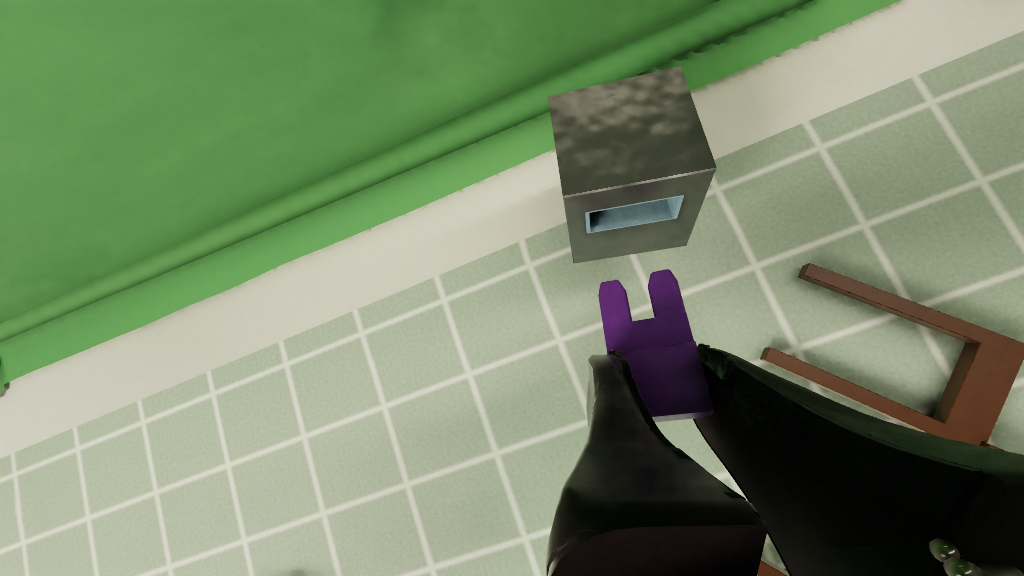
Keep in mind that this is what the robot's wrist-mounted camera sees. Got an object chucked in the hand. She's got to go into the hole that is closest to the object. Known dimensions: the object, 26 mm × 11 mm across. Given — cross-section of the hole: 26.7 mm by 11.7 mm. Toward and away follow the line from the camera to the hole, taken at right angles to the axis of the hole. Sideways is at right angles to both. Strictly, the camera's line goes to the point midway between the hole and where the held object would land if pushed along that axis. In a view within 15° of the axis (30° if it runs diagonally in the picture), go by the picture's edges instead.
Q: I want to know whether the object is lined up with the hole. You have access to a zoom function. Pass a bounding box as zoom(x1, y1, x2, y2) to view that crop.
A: zoom(440, 110, 820, 490)
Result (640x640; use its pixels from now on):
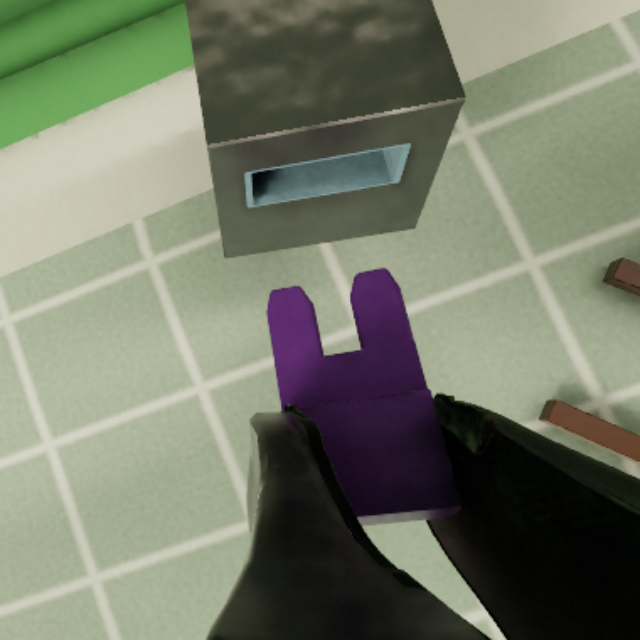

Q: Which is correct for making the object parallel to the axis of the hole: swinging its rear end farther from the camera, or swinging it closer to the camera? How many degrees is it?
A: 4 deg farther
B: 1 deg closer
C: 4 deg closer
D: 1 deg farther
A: A

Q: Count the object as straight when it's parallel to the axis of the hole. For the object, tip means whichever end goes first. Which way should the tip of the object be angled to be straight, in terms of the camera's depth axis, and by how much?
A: Toward the camera, 4°

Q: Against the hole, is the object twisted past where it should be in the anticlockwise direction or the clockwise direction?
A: anticlockwise

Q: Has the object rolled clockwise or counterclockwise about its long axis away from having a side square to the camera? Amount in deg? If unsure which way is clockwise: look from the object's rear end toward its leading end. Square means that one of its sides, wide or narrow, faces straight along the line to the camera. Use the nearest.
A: 0 deg

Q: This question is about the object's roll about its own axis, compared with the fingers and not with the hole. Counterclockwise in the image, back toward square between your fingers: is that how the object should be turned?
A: No

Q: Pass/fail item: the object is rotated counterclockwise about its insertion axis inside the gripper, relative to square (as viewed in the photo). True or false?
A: True

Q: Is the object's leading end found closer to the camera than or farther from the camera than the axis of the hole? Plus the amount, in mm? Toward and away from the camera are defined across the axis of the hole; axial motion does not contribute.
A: farther, 18.3 mm

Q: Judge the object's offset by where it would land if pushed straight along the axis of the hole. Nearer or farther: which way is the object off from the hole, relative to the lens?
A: Farther

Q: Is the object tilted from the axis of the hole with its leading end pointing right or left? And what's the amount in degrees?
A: 0 deg
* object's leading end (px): (327, 281)
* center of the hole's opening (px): (324, 177)
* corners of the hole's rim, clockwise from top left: (251, 173), (403, 146), (393, 182), (253, 205)
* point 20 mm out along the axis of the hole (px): (346, 273)
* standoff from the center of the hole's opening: 13.1 mm
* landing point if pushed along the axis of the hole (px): (315, 226)
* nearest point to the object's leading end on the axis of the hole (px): (338, 238)
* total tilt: 4 deg
